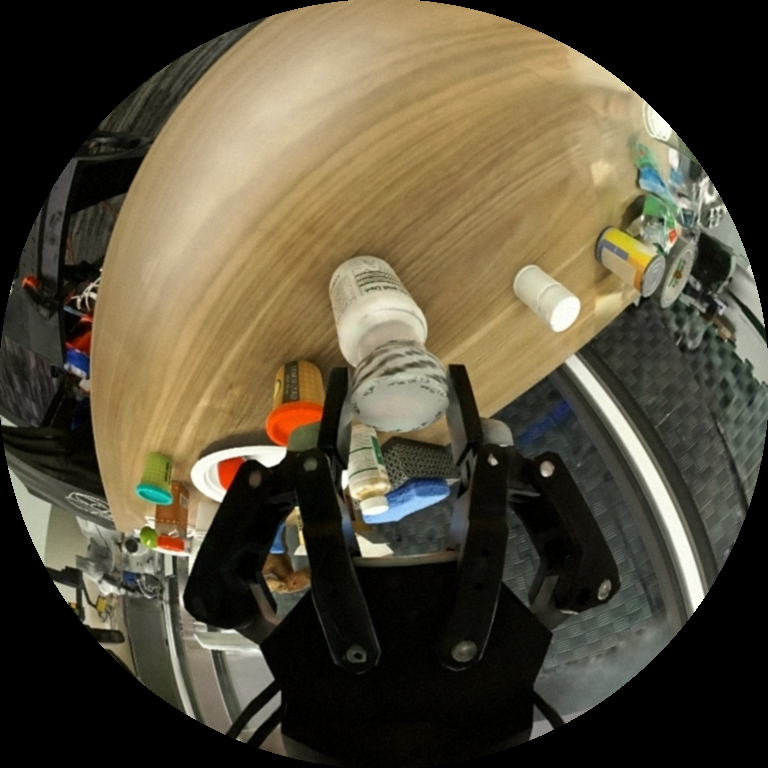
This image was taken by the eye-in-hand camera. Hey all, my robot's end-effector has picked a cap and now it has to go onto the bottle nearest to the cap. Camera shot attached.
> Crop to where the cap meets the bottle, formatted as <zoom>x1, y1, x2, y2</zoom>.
<zoom>340, 280, 500, 440</zoom>
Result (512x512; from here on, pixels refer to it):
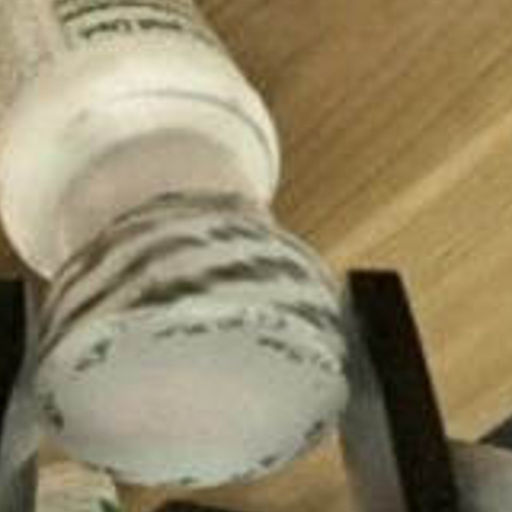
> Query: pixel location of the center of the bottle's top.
[179, 276]
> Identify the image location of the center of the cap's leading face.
[190, 309]
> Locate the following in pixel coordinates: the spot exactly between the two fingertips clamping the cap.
[186, 307]
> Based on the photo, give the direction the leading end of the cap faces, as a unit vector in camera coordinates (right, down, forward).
[0.01, -0.76, 0.65]
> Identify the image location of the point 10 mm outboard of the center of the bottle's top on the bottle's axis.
[200, 327]
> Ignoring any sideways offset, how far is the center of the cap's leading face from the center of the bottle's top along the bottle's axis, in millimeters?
7 mm
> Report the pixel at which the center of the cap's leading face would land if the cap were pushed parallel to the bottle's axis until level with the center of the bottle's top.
[176, 274]
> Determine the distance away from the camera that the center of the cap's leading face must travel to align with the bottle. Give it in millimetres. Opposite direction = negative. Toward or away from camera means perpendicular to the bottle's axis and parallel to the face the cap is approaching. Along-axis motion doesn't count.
1
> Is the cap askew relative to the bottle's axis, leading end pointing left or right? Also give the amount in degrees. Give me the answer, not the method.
14.4° right
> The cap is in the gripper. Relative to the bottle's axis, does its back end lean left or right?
left
